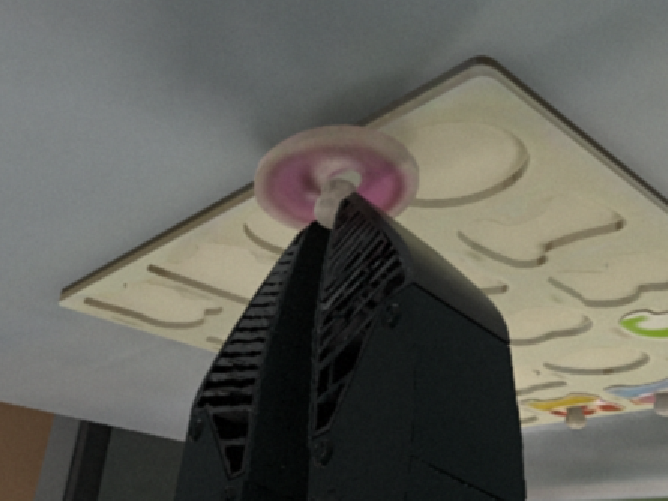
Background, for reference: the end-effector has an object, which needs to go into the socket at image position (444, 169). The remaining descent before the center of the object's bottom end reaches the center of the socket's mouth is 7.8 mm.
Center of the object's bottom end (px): (333, 180)
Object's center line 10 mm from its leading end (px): (331, 211)
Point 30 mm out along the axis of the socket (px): (447, 272)
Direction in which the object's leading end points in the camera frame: [0.06, -0.80, 0.60]
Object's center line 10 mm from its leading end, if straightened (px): (331, 214)
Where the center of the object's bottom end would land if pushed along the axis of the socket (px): (335, 154)
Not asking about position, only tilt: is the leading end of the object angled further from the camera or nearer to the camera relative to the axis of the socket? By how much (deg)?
Further, 7°
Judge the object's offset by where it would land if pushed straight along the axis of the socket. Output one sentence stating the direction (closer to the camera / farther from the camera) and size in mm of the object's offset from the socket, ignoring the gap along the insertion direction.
The object is 6.3 mm closer to the camera.
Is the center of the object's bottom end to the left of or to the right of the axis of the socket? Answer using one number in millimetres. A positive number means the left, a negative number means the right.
29.0
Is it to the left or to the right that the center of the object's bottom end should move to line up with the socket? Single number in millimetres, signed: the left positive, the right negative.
-29.0
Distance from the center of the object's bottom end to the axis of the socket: 29.7 mm
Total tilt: 7°
